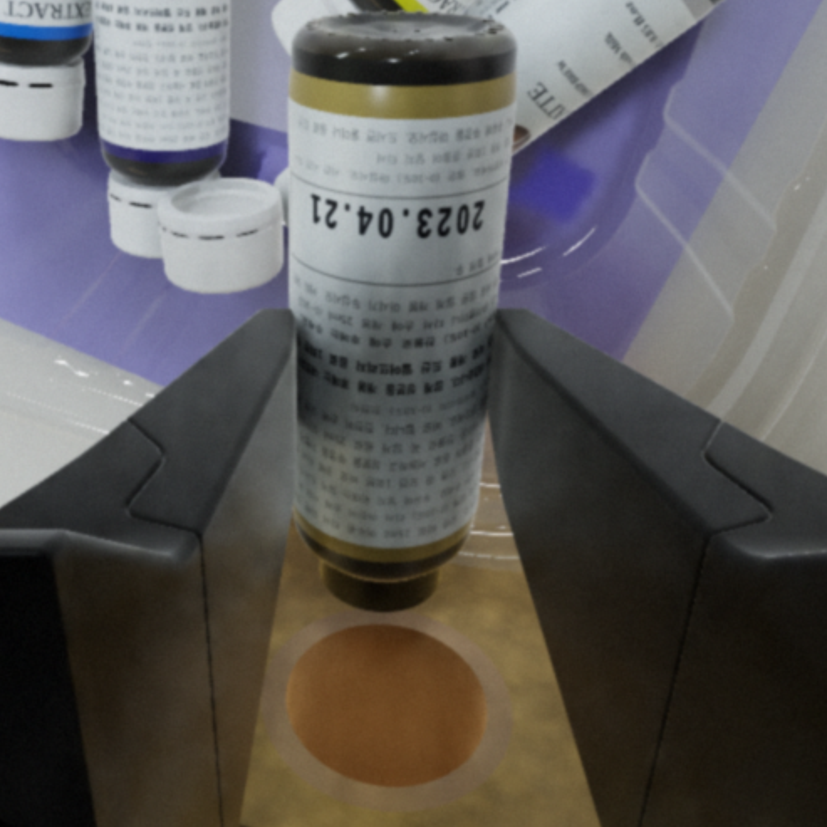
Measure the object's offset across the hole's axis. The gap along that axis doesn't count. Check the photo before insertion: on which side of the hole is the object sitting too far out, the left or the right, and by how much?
The left, 2 mm
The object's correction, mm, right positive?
2 mm
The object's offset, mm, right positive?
-2 mm
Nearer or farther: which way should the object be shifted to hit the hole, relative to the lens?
Nearer
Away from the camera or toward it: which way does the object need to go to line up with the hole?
toward
